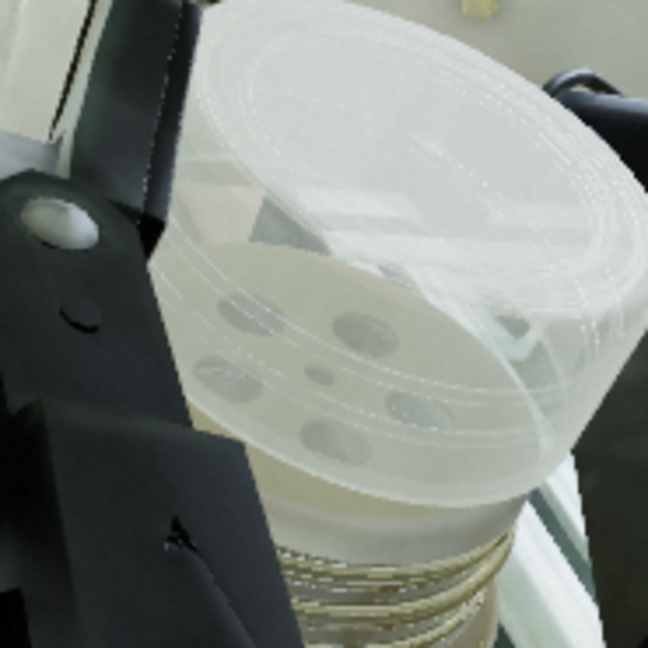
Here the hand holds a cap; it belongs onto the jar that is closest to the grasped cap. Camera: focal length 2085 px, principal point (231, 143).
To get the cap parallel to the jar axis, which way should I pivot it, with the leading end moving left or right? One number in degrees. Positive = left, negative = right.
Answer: -6

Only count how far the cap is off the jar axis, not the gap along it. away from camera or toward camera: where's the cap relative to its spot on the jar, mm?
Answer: away from camera, 1.7 mm

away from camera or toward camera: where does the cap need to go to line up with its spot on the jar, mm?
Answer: toward camera, 1.7 mm
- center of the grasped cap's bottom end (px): (336, 316)
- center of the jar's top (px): (321, 372)
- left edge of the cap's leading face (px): (101, 198)
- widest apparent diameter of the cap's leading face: 532 px
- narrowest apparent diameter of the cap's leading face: 276 px
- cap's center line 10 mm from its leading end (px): (386, 223)
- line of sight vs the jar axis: 57 degrees
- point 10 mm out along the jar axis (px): (358, 275)
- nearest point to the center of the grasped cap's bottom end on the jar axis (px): (338, 328)
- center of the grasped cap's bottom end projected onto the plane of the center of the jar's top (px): (319, 360)
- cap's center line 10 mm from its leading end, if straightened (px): (374, 217)
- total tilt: 6 degrees
